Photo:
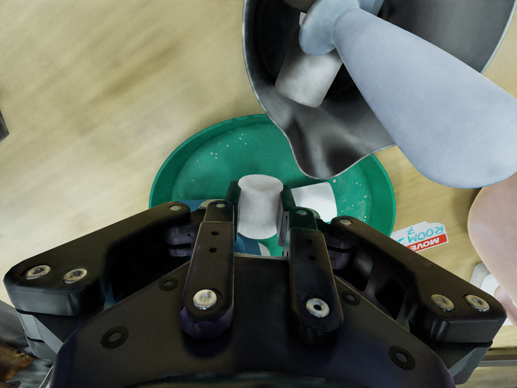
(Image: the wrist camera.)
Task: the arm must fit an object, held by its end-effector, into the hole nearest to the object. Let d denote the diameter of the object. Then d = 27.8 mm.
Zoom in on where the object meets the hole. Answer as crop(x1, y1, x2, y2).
crop(140, 120, 360, 340)
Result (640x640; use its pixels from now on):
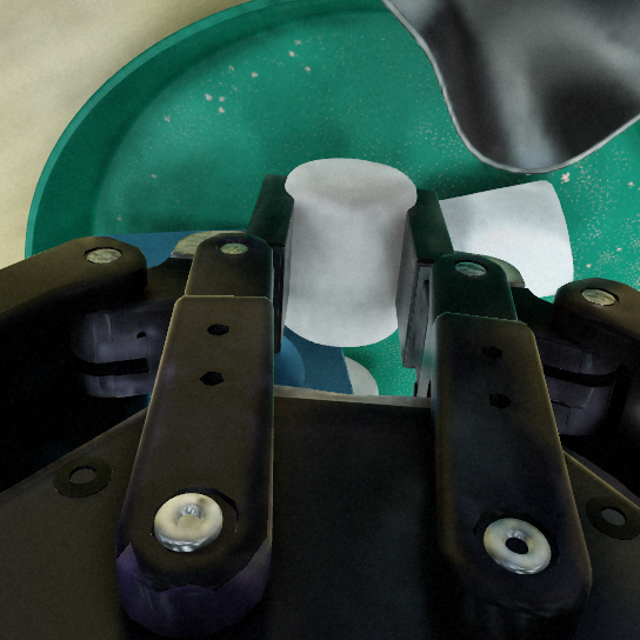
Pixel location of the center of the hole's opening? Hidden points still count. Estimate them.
[228, 372]
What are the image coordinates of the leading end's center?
[339, 314]
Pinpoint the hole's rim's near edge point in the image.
[219, 436]
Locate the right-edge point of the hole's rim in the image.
[305, 375]
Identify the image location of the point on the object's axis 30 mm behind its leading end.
[351, 189]
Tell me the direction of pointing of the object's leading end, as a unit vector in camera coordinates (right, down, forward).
[-0.08, 0.90, 0.42]
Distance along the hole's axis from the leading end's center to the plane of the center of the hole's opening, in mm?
4 mm
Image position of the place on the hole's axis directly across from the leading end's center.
[228, 358]
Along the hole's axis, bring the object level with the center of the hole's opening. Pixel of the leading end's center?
[337, 328]
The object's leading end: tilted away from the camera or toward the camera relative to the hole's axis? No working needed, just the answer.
toward
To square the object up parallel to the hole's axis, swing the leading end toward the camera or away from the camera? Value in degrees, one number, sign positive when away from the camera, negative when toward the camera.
9
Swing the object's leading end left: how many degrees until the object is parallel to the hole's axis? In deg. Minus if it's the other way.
-1
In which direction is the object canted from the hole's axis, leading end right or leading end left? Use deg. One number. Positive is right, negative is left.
-1
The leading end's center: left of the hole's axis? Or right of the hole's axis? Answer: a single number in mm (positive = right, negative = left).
23
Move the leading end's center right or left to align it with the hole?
left
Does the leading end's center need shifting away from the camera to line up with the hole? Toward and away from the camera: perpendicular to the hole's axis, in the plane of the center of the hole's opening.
no
